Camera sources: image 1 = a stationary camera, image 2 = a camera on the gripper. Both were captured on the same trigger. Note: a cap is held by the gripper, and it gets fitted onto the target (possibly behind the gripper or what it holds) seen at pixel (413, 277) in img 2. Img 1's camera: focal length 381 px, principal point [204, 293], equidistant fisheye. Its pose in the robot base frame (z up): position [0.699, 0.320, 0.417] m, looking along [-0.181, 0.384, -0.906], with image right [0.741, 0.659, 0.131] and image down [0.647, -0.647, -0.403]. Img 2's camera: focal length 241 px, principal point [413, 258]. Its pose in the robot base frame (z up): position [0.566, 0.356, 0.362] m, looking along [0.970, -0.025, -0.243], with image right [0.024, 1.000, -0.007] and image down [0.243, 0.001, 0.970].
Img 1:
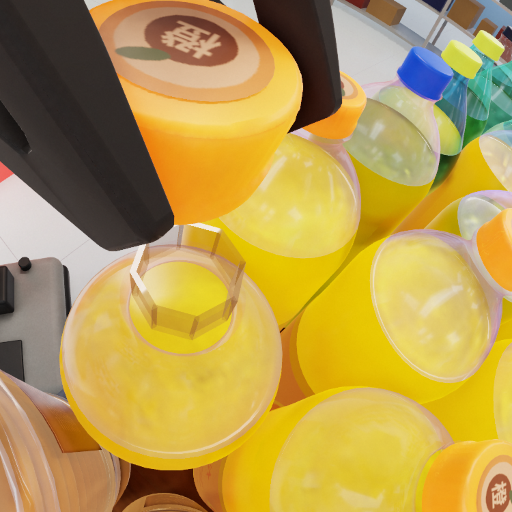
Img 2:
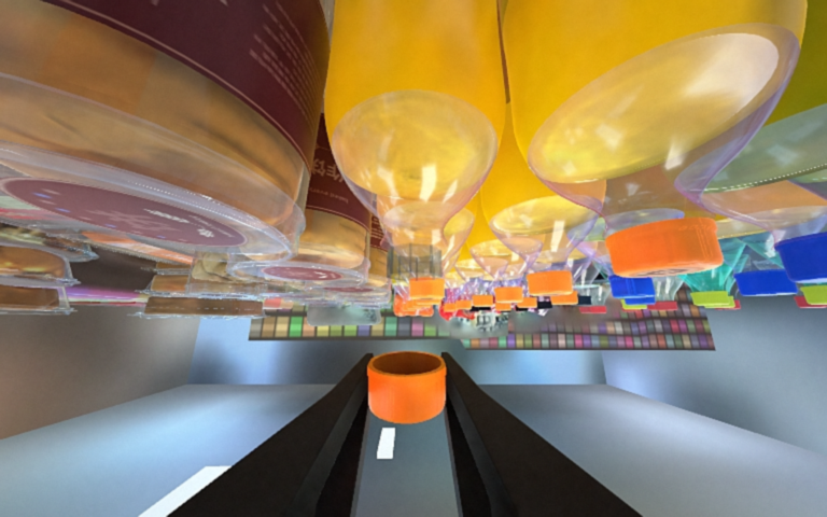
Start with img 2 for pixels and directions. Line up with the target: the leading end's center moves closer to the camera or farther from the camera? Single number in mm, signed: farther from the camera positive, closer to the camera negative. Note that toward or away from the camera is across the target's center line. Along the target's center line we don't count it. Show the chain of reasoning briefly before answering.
Img 2: leading end at [406, 361], target at [413, 277]
Img 1: leading end at [165, 132], target at [189, 266]
Let g be the gap along the axis, d the offset away from img 2's camera, and s the offset to the right in img 2
s ≈ -2.6 mm
In img 2 it looks 34.1 mm out along the axis: 0.99 g + 0.17 d = 34.1
In img 1 it looks -7.4 mm across the axis (right is positive): 0.82 d + 0.57 s = -7.4
Solving: g = 35.7 mm, d = -7.2 mm
Final answer: 7.2
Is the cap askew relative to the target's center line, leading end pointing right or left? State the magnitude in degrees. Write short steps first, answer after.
Leading end at [406, 361]
10 mm back along its center line: [407, 388]
If it were straight, that would be at [406, 389]
The difference has a component of 0.3 px right
At about 2.53 px/mm, that's 0.3 / 2.53 = 0.1 mm
Its tail end leans asin(0.1 / 10) = 1° that way, so its leading end points left
Final answer: 1° left
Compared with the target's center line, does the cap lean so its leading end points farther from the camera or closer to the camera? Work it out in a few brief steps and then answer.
If it were straight, the cap would be seen about 99° from end-on
It's seen about 107° from end-on
Its tail end leans 107 - 99 = 8° farther from the camera, so its leading end points closer to the camera
Final answer: Closer
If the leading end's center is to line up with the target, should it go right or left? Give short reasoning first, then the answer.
Leading end at [406, 361], target at [413, 277]
Gap along the axis ≈ 35.8 mm
Pushed straight on, it lands at [408, 274]
Its miss has a component of 5.8 px left
Scale that way ≈ 2.2 px/mm
Offset = 5.8 / 2.2 = 2.6 mm
Final answer: Right
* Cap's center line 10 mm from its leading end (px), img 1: [178, 81]
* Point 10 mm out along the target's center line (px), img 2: [413, 298]
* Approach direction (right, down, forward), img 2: [0.01, -0.97, 0.24]
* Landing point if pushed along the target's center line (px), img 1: [158, 252]
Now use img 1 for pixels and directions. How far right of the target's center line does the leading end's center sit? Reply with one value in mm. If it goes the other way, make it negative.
-7.2
